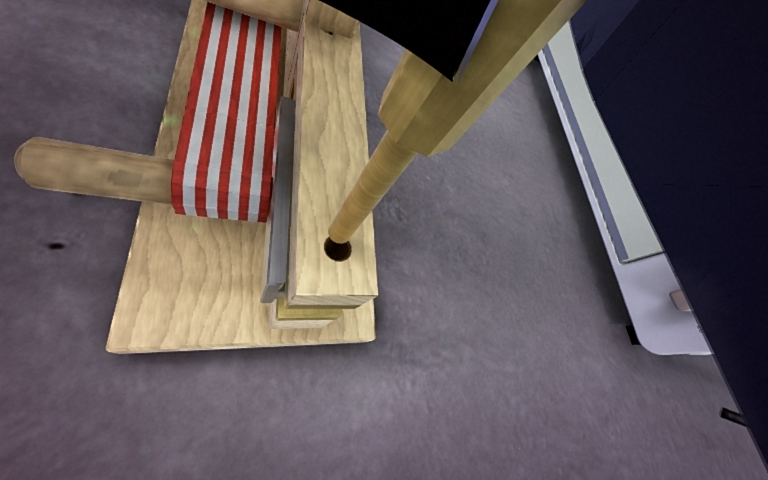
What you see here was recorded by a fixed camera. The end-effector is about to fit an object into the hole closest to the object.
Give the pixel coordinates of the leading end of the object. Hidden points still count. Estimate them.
(338, 234)

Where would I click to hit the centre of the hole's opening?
(338, 247)

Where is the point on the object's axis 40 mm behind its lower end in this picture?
(407, 134)

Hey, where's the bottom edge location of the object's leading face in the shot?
(337, 245)

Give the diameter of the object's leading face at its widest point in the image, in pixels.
23 px

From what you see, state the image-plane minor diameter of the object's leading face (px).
20 px

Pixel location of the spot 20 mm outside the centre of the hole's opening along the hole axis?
(364, 215)

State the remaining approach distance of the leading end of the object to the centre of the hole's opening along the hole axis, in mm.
3.5 mm

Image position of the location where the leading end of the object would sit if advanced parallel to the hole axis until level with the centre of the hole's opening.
(334, 239)

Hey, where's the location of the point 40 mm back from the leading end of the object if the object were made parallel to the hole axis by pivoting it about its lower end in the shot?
(412, 134)

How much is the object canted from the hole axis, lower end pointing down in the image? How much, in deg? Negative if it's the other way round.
0

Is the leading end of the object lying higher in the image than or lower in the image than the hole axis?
Higher

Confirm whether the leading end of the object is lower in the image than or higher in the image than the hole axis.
Higher

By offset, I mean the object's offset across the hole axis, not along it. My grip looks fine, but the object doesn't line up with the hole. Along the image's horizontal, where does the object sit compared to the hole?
To the left of it.

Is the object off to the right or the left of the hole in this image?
The left
